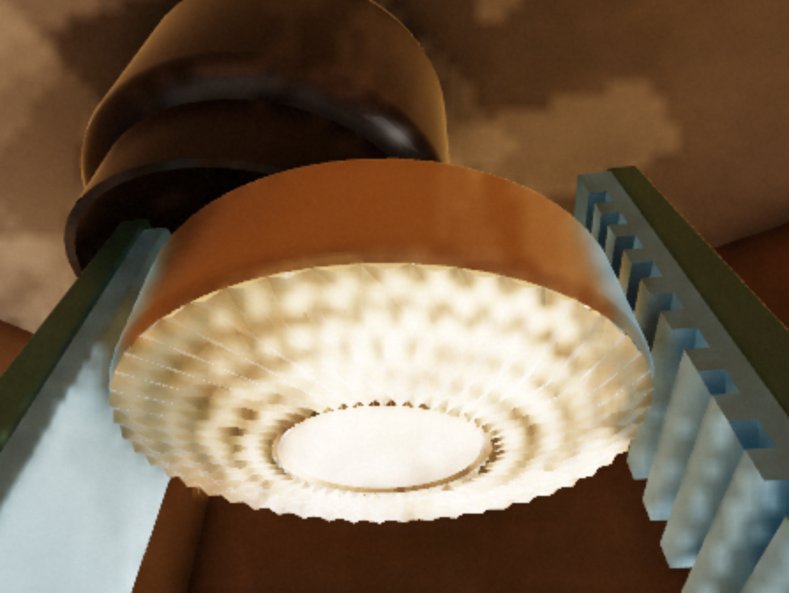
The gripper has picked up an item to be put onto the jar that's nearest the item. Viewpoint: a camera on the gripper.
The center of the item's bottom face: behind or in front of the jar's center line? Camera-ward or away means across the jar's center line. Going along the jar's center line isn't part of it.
In front
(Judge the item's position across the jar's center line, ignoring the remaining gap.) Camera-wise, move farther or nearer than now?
Farther
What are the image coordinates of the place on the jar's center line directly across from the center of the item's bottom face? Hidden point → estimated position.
(240, 329)
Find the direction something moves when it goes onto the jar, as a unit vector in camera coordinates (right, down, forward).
[0.05, -0.69, 0.72]
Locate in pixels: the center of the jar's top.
(251, 288)
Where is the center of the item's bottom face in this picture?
(380, 333)
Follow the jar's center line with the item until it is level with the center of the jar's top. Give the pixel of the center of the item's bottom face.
(382, 291)
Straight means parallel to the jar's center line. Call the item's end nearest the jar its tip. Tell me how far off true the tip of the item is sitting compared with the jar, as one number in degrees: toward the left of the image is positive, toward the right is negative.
2.2°
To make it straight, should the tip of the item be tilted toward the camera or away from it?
The tip should be tilted 5.0° toward the camera.
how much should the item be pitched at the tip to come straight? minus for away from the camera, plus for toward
+5.0°
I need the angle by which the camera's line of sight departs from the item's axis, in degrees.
57.2
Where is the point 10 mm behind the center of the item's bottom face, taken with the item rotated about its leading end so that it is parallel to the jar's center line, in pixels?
(376, 419)
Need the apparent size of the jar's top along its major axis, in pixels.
366
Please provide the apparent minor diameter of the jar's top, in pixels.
199
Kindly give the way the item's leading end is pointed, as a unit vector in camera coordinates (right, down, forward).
[0.00, -0.63, 0.77]
